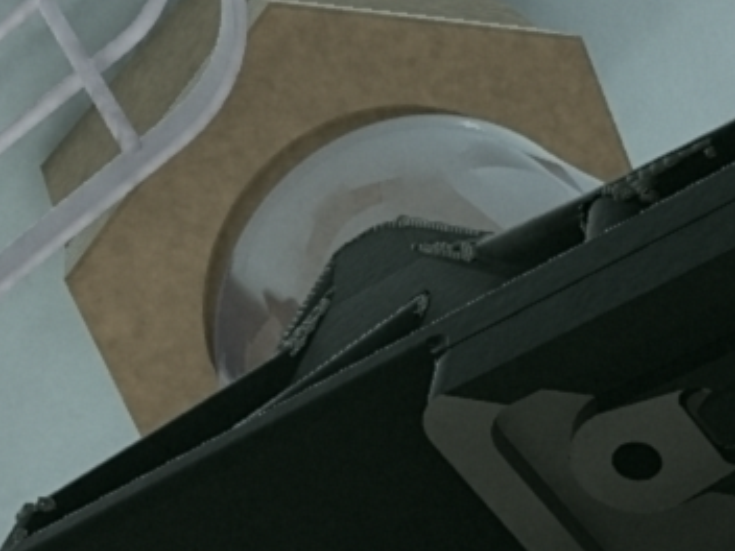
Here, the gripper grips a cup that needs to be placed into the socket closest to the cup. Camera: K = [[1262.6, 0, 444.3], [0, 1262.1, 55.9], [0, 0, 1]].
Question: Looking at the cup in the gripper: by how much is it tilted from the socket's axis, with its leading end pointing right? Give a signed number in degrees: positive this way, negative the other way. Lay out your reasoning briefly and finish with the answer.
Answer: Leading end at [423, 321]
10 mm back along its center line: [439, 336]
If it were straight, that would be at [437, 336]
The difference has a component of 1.3 px right
At about 5.17 px/mm, that's 1.3 / 5.17 = 0.3 mm
Its tail end leans asin(0.3 / 10) = 2° that way, so its leading end points left
Answer: -2

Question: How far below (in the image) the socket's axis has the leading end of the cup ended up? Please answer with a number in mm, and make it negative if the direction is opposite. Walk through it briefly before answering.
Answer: Leading end at [423, 321], socket at [398, 296]
Gap along the axis ≈ 33.8 mm
Pushed straight in, it lands at [384, 277]
Its miss has a component of 20.1 px toward the top of the picture
Scale that way ≈ 4.43 px/mm
Offset = 20.1 / 4.43 = 4.5 mm
Answer: -4.5

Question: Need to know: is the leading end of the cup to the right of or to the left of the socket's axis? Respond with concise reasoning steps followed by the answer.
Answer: Leading end at [423, 321], socket at [398, 296]
Gap along the axis ≈ 33.8 mm
Pushed straight in, it lands at [384, 277]
Its miss has a component of 14.4 px left
Scale that way ≈ 4.42 px/mm
Offset = 14.4 / 4.42 = 3.3 mm
Answer: Left
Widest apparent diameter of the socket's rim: 391 px
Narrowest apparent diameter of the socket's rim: 361 px
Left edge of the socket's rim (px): [202, 312]
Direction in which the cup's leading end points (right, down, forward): [-0.30, -0.07, 0.95]
